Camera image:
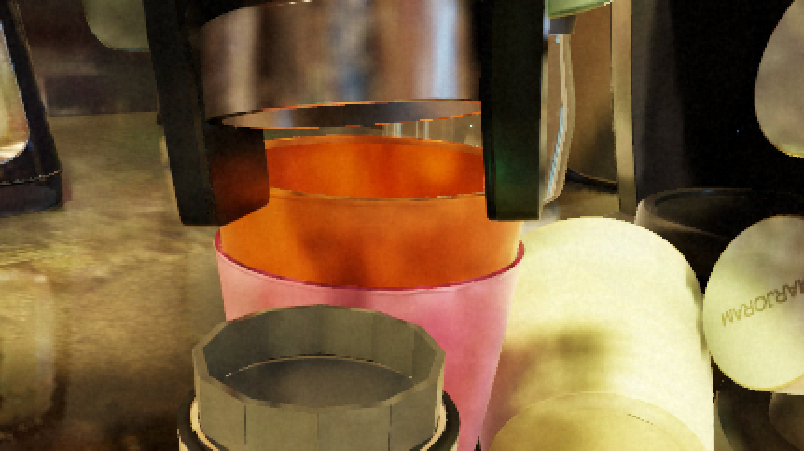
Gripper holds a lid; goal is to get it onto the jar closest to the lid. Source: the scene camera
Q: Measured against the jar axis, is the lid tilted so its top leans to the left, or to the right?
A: Left
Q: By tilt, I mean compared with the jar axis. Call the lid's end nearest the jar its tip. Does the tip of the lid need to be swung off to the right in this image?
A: No.
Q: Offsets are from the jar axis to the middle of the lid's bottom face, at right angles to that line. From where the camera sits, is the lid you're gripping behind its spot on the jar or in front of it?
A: Behind
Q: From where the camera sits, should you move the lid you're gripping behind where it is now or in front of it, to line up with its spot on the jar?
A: In front
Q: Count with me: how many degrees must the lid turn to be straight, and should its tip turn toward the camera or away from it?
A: 12 degrees, away from the camera.
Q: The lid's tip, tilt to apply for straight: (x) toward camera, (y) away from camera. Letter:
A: y
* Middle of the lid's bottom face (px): [352, 116]
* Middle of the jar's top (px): [319, 350]
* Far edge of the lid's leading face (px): [352, 126]
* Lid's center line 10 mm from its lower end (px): [349, 45]
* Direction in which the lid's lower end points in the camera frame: [0.05, 0.98, 0.21]
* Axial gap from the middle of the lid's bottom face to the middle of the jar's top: 32 mm
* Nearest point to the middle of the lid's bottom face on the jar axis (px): [322, 130]
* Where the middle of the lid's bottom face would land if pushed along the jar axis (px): [347, 314]
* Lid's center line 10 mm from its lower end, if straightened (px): [354, 44]
